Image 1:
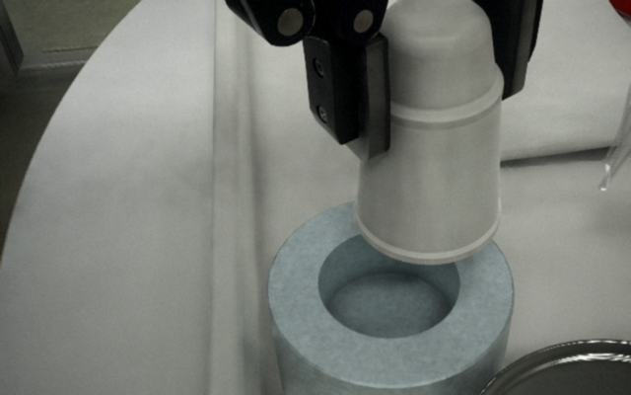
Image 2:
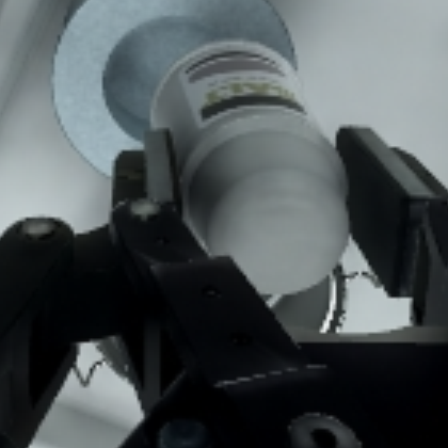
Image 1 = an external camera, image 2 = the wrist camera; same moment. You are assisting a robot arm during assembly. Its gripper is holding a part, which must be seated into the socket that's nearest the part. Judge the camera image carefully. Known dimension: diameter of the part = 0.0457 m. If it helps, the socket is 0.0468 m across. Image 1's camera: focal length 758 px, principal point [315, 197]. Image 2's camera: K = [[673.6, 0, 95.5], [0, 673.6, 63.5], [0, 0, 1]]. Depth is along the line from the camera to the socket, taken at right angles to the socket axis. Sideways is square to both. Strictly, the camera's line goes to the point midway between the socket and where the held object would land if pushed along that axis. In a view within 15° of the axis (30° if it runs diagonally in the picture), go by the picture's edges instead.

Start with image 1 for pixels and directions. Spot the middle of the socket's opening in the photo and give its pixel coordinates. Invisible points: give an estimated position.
[388, 280]
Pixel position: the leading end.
[426, 211]
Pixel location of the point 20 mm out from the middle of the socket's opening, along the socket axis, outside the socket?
[388, 238]
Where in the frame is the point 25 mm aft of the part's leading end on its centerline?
[428, 150]
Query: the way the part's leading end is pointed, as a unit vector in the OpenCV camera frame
[0.07, 0.72, 0.69]
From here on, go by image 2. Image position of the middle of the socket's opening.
[173, 84]
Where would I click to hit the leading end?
[227, 112]
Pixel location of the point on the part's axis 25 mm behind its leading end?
[242, 148]
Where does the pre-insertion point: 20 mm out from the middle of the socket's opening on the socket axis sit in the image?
[178, 105]
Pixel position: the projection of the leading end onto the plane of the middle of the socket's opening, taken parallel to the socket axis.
[215, 85]
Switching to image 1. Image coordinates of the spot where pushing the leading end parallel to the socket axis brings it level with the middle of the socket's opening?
[424, 263]
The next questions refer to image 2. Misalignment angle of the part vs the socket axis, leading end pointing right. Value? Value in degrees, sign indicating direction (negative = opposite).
0
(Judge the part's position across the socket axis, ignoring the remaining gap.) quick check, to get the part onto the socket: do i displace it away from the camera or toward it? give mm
toward the camera, 5.2 mm
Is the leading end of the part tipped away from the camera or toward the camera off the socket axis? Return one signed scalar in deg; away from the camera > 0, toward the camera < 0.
0
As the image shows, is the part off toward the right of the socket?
Yes
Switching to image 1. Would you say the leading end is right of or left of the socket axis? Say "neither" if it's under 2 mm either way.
right
